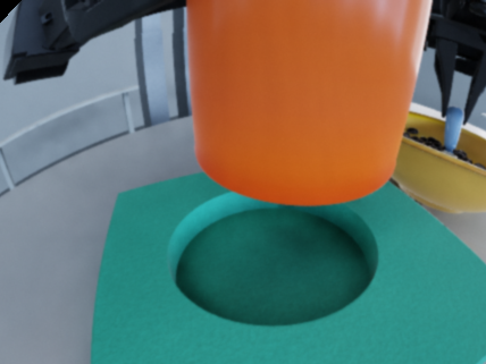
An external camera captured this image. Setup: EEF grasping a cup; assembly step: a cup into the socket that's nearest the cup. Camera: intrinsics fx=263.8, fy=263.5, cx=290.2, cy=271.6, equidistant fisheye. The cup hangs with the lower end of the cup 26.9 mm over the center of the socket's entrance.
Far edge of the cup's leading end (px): [296, 98]
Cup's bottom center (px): [296, 136]
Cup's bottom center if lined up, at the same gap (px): [273, 157]
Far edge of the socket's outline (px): [277, 186]
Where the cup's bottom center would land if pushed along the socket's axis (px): [292, 201]
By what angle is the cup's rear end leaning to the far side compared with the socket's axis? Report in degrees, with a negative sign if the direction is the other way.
-15
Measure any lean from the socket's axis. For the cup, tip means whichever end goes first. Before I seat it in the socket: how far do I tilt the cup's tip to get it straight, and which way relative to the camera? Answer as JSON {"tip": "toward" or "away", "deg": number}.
{"tip": "toward", "deg": 15}
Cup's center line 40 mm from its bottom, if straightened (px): [303, 24]
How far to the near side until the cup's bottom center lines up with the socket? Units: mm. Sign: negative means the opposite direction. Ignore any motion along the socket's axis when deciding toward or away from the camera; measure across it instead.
22.5
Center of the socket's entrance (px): [272, 234]
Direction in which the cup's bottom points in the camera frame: [-0.05, 0.49, 0.87]
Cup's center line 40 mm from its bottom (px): [306, 24]
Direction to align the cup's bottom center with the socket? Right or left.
Left
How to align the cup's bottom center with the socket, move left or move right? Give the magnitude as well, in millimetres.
Left, 6.8 mm
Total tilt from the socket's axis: 15 deg
